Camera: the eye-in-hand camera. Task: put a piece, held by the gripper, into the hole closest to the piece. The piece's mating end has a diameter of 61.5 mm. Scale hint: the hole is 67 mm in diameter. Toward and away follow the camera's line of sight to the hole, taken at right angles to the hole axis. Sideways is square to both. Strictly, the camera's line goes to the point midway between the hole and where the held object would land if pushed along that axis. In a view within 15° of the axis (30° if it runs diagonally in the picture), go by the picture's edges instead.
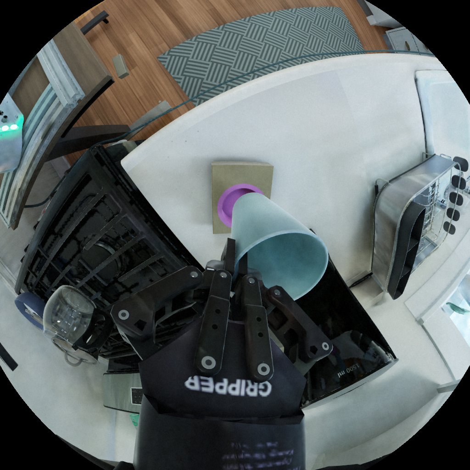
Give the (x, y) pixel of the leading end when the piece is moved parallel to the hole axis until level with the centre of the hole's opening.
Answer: [246, 200]
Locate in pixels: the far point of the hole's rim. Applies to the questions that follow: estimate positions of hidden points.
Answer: [250, 223]
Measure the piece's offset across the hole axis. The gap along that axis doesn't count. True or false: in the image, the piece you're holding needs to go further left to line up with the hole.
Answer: True
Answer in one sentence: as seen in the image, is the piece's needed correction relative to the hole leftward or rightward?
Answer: Its needed correction is leftward.
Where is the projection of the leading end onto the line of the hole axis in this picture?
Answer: [247, 218]
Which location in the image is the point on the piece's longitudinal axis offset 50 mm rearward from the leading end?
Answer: [260, 228]
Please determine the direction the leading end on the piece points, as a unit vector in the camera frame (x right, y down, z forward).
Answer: [-0.12, -0.53, 0.84]
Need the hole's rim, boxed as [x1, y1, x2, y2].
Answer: [221, 188, 262, 225]
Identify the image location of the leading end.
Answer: [251, 210]
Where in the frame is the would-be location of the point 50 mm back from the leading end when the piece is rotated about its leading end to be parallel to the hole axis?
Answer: [260, 228]
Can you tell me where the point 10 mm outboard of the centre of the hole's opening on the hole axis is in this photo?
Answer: [243, 210]
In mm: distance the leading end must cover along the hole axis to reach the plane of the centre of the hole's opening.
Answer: Hard to tell from this far: about 35 to 67 mm. A closer look would settle it.
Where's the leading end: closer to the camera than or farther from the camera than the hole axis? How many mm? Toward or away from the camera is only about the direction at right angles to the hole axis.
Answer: closer, 9.1 mm
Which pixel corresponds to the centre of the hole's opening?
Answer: [242, 207]
